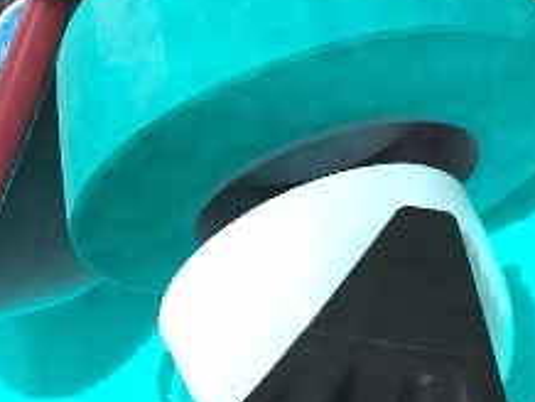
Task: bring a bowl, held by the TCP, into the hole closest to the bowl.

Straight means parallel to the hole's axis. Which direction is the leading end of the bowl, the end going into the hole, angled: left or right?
left
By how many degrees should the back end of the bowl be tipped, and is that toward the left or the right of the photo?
8.7°, toward the left.
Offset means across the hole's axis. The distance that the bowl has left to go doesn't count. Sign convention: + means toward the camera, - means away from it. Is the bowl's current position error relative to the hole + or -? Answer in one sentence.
The error is +.
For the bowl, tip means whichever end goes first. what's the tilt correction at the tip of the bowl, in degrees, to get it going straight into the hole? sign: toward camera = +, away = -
+12.5°
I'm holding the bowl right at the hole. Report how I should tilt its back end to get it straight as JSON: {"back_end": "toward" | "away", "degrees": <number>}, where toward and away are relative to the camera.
{"back_end": "away", "degrees": 12.5}
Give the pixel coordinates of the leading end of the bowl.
(322, 281)
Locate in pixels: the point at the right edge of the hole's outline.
(478, 159)
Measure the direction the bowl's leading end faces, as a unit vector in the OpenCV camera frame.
[-0.38, -0.67, 0.64]
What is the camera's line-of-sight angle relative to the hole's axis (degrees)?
69.0
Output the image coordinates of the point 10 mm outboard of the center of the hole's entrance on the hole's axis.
(351, 236)
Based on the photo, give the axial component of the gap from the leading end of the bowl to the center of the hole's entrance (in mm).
24
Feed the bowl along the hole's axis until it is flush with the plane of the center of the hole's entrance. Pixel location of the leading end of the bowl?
(297, 197)
